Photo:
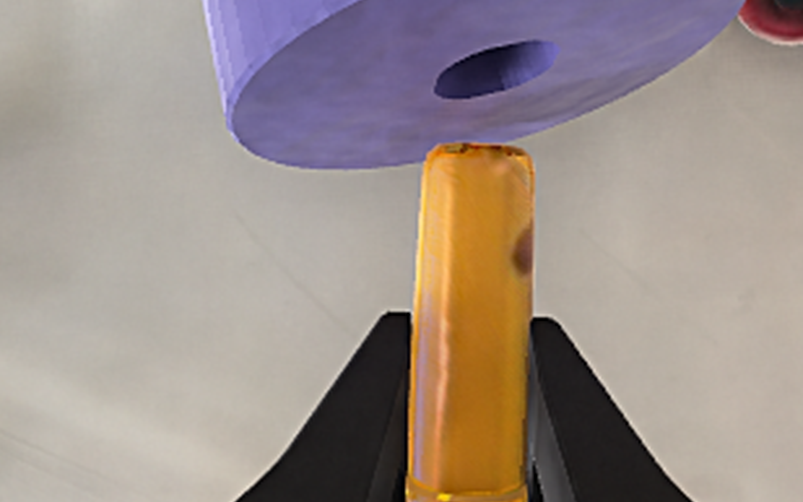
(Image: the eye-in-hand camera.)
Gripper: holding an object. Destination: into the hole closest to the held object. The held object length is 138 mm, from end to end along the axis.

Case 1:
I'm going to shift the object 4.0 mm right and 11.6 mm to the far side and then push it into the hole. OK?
Not yet. That move goes the wrong way. Tilt the object's back end 20 degrees right and 13 degrees to the near side, pivoting on its leading end. Move the object 4.0 mm right and 11.6 mm to the near side. Then push it straight in.
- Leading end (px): (479, 143)
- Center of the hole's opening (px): (496, 71)
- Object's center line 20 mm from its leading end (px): (472, 328)
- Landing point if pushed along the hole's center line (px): (471, 115)
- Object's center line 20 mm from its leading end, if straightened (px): (534, 322)
